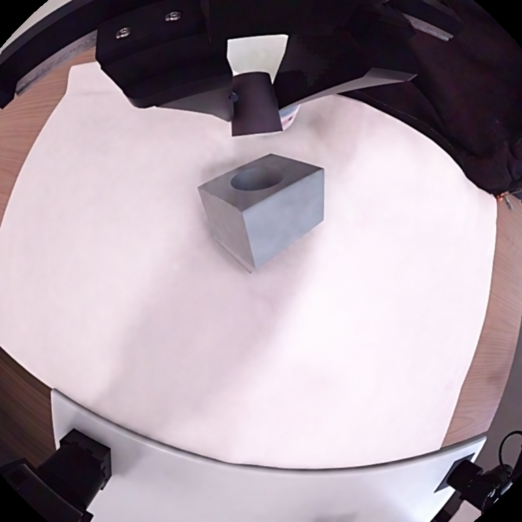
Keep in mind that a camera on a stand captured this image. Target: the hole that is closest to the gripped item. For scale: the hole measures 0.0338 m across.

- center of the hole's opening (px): (257, 177)
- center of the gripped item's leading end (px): (257, 133)
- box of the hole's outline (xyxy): [230, 166, 284, 190]
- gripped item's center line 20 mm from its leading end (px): (253, 99)
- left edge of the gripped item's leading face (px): (231, 136)
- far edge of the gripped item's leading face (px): (256, 132)
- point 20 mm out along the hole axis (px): (252, 147)
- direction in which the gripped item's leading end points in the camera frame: [0.11, 0.83, 0.55]
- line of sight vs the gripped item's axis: 88°
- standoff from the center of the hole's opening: 28 mm
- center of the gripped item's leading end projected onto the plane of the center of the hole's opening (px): (264, 175)
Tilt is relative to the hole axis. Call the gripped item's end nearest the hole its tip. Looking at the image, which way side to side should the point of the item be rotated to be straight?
Right
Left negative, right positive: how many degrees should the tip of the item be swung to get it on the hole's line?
3°
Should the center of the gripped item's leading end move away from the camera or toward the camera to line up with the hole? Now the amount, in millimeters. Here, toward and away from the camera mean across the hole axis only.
1 mm toward
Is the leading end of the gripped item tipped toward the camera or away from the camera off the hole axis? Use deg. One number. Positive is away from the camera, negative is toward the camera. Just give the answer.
-12
